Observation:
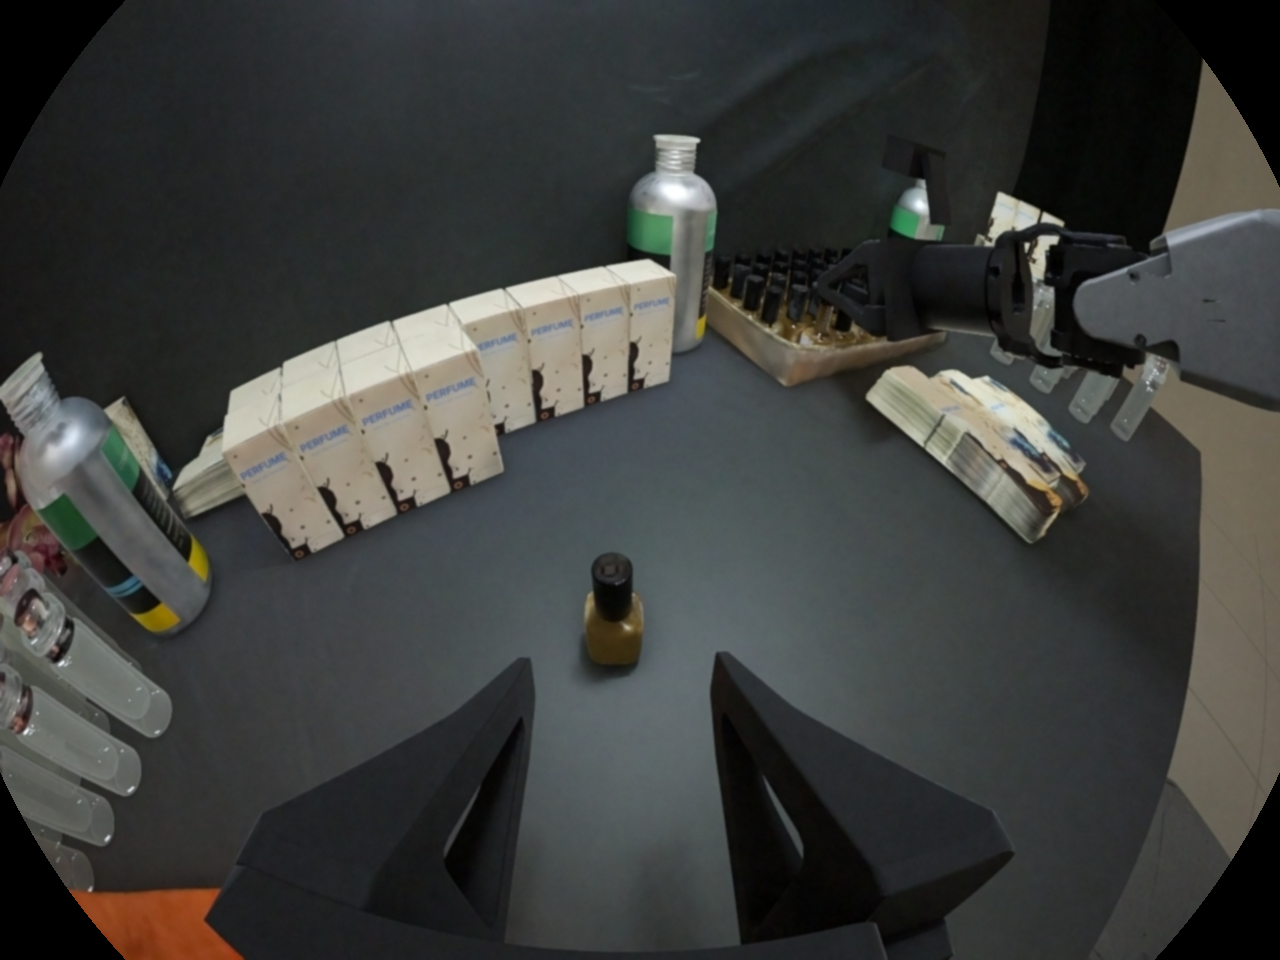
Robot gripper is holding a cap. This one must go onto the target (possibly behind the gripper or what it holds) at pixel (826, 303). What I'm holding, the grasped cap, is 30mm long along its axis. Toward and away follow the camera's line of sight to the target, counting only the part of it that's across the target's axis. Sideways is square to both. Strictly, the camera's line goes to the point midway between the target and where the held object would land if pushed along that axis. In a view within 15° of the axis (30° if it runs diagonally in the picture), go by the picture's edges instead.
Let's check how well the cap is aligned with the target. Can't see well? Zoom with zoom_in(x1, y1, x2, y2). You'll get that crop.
zoom_in(780, 250, 880, 350)
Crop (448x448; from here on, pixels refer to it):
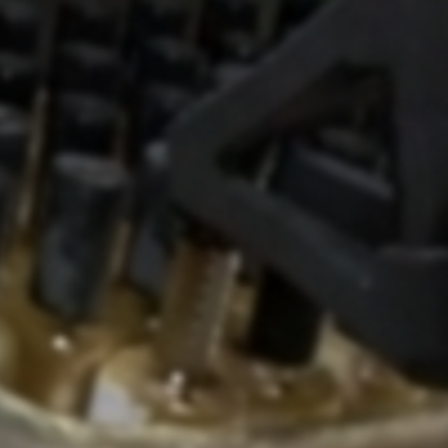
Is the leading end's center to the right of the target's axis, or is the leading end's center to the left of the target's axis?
left
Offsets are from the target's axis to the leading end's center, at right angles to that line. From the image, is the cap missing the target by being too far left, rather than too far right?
Yes
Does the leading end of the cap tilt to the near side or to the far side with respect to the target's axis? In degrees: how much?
far side, 5 degrees
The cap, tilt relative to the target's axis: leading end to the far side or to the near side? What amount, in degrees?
far side, 5 degrees
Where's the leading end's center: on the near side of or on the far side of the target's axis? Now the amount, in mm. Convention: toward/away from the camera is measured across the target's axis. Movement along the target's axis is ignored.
Hard to tell from this view: somewhere between 4 mm to the near side and 7 mm to the far side. I'd look again from closer, or from another side.
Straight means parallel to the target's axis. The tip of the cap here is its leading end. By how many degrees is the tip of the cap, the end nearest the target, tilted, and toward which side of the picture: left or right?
7° to the left
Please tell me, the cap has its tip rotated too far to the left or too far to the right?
Too far to the left.
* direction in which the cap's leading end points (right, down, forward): [-0.10, 0.60, 0.79]
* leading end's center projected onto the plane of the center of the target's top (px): [199, 235]
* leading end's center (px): [203, 218]
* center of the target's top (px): [209, 241]
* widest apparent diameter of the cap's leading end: 85 px
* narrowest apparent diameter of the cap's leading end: 35 px
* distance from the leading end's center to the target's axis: 3 mm
